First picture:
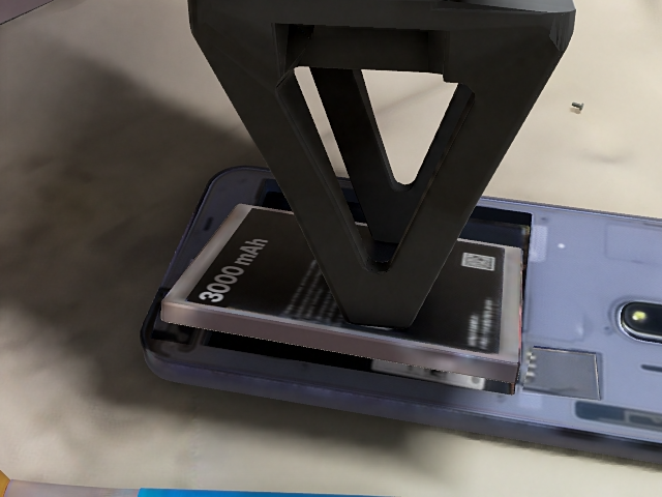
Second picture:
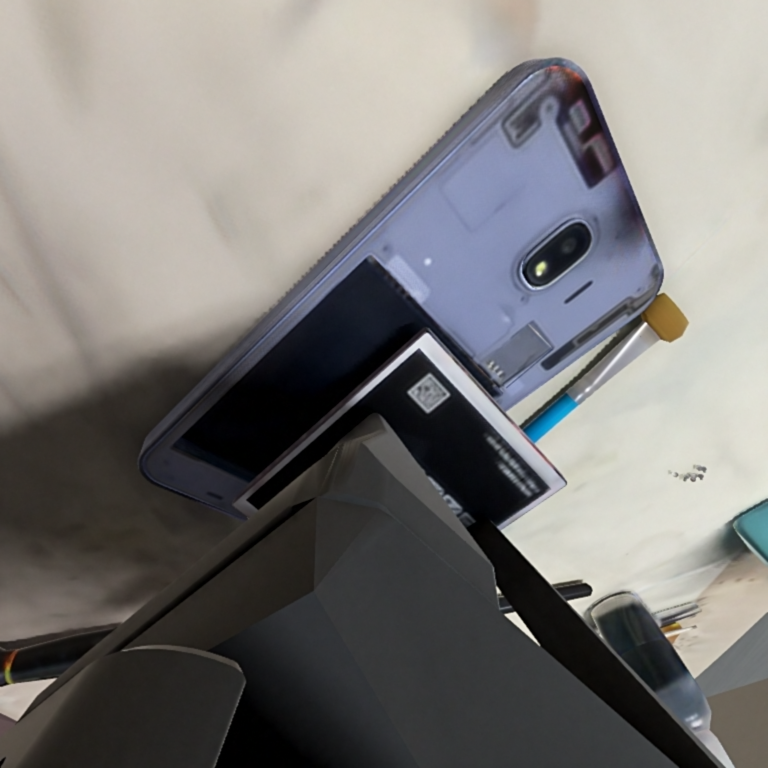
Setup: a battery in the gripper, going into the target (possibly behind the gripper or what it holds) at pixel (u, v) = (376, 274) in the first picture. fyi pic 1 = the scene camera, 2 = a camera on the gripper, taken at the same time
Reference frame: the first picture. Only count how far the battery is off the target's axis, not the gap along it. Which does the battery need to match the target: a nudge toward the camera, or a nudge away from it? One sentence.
It needs a nudge away from the camera.
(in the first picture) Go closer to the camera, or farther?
Farther.
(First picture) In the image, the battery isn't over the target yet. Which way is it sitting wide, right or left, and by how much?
Left, 5.1 mm
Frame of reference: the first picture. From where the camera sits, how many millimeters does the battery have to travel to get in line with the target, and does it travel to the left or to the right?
5.1 mm, to the right
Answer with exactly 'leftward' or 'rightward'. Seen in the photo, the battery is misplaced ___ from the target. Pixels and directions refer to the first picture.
leftward
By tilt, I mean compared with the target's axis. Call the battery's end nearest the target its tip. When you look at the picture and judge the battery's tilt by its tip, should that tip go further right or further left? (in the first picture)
The tip should go further right.
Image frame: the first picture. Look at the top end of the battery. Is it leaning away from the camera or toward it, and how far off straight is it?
Away from the camera, 20.7 degrees
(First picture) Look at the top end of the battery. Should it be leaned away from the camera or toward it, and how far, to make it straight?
Toward the camera, 20.7 degrees
